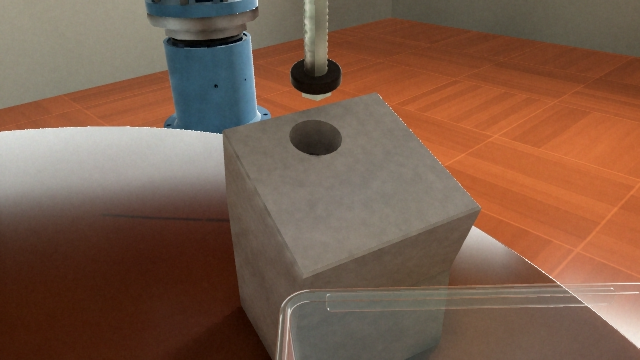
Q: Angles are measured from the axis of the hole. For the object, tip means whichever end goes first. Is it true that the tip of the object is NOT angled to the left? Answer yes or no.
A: yes

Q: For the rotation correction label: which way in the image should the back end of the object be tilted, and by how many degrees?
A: Right, 6°

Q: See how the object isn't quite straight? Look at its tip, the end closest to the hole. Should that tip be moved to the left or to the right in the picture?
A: Left

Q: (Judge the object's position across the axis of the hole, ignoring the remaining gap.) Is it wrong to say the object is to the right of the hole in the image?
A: Yes

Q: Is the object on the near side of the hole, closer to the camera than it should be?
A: No

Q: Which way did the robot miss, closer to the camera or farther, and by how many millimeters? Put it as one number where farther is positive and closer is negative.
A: +6 mm
